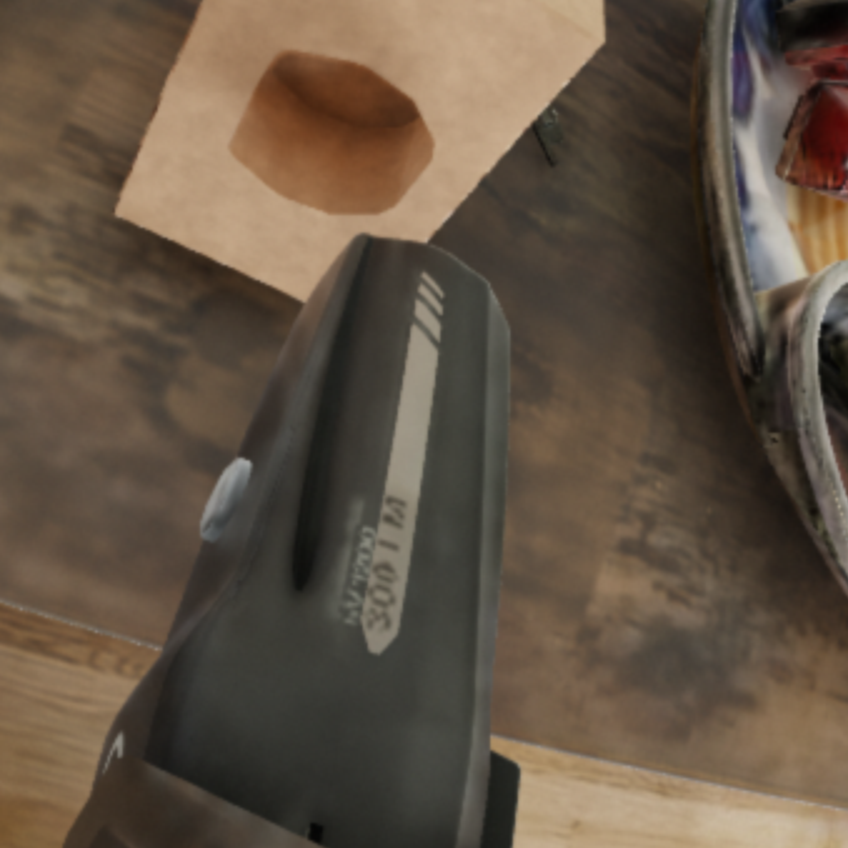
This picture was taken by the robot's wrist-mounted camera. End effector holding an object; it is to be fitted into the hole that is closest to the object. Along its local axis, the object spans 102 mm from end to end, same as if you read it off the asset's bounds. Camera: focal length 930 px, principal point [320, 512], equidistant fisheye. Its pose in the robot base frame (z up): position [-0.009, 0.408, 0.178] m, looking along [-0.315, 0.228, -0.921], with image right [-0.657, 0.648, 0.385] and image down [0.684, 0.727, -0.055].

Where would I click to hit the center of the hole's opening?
[327, 138]
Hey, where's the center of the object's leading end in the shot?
[398, 311]
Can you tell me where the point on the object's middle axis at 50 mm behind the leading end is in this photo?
[331, 633]
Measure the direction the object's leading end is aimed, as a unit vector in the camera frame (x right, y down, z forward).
[0.19, -0.80, 0.57]
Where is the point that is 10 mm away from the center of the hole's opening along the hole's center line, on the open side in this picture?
[313, 177]
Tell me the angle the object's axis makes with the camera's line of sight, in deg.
42 degrees
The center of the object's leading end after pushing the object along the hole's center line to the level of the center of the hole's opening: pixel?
[428, 175]
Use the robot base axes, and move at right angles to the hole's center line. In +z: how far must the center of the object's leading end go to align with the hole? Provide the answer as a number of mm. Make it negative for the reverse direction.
-3.8
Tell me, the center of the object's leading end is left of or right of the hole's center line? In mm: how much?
right, 16.7 mm
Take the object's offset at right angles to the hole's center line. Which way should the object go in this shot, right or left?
It should go left.
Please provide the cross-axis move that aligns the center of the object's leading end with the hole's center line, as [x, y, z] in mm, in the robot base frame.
[7.5, -14.5, -3.8]
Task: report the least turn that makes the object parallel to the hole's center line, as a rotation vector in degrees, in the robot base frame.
[-3, 5, 2]
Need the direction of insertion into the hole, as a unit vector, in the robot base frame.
[-0.87, -0.37, -0.31]
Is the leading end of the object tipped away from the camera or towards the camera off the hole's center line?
away
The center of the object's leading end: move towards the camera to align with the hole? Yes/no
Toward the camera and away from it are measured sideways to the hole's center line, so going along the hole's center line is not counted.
yes
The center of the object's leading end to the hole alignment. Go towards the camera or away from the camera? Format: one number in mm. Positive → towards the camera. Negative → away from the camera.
1.7
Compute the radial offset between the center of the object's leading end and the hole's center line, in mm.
16.8 mm
